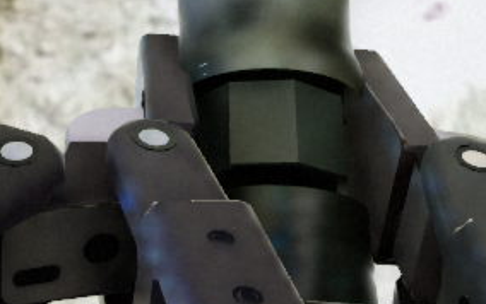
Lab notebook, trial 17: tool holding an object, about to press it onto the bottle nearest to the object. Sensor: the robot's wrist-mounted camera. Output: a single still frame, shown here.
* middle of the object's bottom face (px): (268, 215)
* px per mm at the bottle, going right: 6.4
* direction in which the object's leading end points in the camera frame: [0.06, -0.88, 0.48]
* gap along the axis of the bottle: 3 mm
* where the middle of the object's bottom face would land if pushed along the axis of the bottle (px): (267, 194)
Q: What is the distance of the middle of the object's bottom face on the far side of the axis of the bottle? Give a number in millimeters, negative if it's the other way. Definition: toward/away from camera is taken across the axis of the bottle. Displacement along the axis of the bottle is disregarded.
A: 3
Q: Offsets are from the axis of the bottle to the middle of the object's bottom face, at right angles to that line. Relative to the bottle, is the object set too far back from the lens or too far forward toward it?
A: Too far back from the lens, 3 mm.
